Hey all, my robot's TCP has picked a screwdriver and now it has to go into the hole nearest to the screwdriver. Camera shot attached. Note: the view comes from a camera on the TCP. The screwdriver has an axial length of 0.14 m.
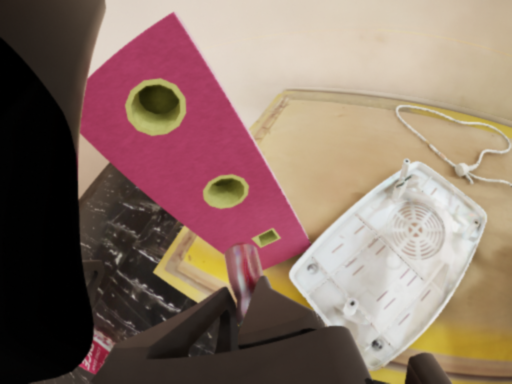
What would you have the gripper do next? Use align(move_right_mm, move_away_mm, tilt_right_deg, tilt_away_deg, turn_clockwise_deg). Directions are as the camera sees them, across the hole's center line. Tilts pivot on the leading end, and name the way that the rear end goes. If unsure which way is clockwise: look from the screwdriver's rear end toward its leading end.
align(0.2, -14.0, 2, -5, 0)
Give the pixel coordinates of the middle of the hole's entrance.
(226, 192)
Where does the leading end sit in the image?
(239, 246)
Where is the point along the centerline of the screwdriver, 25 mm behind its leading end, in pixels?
(247, 283)
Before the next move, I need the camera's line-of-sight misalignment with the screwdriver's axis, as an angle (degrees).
64°
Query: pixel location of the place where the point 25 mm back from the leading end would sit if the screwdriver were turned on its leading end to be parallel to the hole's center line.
(248, 282)
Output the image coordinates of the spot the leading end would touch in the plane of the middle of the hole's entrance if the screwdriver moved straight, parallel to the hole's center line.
(229, 205)
